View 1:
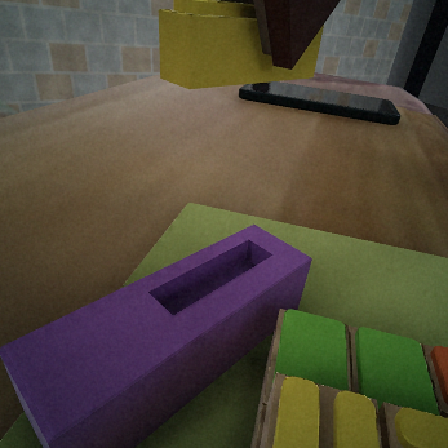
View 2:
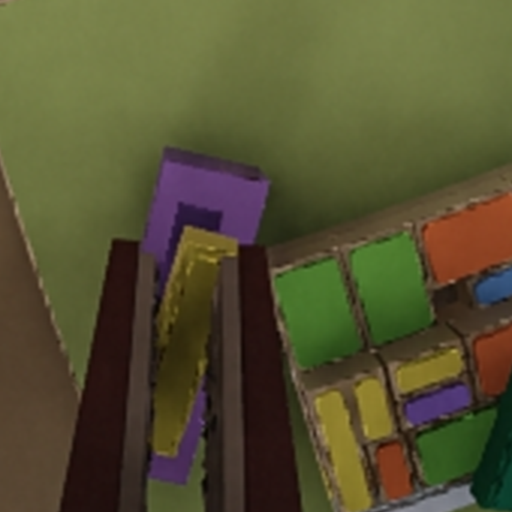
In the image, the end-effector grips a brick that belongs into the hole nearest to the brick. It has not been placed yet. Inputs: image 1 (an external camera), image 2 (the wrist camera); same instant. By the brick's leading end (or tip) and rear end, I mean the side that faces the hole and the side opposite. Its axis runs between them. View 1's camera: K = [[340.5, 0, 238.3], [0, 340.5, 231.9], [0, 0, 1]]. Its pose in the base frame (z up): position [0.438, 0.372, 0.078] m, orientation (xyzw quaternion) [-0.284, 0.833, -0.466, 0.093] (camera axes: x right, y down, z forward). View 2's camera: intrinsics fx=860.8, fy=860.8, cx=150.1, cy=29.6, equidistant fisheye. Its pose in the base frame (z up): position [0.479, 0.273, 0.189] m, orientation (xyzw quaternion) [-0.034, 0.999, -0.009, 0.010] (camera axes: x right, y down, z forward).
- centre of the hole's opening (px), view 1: (216, 271)
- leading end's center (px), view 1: (245, 78)
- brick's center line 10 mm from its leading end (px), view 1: (252, 14)
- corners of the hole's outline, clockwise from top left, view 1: (148, 292), (248, 239), (273, 254), (173, 315)
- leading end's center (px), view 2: (180, 331)
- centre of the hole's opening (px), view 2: (181, 286)
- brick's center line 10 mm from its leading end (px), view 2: (180, 356)
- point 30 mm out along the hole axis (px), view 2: (183, 336)
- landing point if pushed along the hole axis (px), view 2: (176, 260)
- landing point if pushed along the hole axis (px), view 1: (225, 259)
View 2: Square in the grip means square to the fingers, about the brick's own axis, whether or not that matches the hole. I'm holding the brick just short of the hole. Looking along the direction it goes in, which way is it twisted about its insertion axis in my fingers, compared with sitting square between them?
Clockwise
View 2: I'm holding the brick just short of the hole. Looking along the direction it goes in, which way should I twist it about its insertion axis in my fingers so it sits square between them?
Counterclockwise
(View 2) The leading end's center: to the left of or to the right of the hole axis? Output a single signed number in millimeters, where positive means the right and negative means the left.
-1
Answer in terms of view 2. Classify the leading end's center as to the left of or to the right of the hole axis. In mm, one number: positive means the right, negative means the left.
-1
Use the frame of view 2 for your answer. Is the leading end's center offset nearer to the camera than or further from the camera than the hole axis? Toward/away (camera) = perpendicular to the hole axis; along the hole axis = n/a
nearer
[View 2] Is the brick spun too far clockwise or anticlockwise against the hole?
clockwise
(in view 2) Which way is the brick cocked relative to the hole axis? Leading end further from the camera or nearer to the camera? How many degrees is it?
1° nearer
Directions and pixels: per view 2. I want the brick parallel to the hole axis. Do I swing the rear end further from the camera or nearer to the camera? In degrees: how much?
1° nearer
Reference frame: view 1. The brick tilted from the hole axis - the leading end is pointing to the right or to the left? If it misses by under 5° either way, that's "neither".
neither
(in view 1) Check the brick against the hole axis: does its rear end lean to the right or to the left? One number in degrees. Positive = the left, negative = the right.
1
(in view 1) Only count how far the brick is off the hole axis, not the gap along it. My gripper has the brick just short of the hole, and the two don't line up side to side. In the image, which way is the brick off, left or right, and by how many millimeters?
Right, 2 mm
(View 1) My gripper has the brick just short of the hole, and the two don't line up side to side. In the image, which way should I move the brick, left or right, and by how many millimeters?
Left, 2 mm
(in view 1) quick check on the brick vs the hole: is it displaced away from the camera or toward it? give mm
away from the camera, 5 mm
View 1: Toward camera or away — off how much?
5 mm away from the camera.
